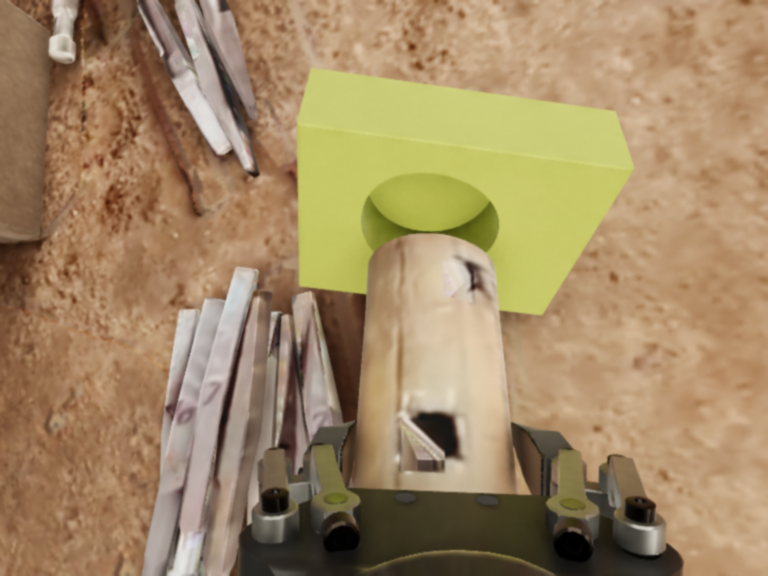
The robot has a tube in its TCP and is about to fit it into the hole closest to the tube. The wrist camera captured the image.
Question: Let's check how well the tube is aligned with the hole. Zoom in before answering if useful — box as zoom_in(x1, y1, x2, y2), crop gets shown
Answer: zoom_in(170, 90, 630, 550)
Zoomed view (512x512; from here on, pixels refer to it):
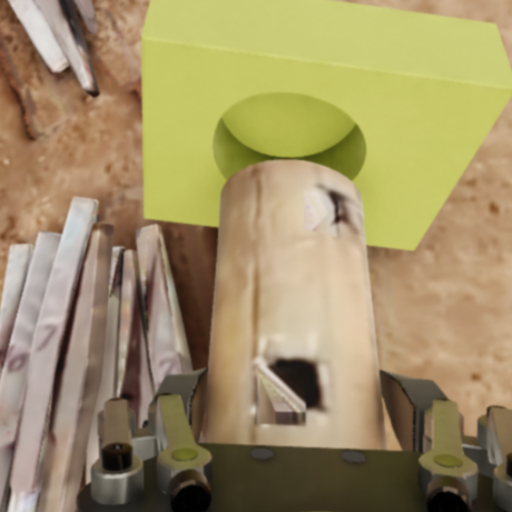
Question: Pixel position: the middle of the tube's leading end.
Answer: [287, 202]
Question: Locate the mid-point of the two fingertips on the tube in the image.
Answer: [293, 374]
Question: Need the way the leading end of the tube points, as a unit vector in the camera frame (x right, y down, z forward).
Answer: [0.04, -0.83, 0.55]
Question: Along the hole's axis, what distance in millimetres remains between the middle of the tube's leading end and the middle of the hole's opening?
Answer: 5 mm
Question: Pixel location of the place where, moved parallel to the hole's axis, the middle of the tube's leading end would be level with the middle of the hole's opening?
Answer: [287, 194]
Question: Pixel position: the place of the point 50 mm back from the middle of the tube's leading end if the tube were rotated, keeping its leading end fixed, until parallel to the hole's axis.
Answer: [286, 300]
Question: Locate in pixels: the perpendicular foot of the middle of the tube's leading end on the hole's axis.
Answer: [285, 161]
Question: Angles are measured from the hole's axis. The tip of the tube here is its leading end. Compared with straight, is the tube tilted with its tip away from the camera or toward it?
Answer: It's tilted with its tip toward the camera.
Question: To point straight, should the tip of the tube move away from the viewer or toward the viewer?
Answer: away
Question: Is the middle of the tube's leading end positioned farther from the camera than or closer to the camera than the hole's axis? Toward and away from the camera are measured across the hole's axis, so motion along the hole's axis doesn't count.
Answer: Farther
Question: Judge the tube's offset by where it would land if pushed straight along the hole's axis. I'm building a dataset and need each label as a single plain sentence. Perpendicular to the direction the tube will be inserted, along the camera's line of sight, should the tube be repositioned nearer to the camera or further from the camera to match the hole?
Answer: It should be repositioned nearer to the camera.
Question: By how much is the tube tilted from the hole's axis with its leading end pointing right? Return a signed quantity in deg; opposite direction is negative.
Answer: -1
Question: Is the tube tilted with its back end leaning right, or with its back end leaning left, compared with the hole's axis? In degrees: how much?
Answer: Right, 1°
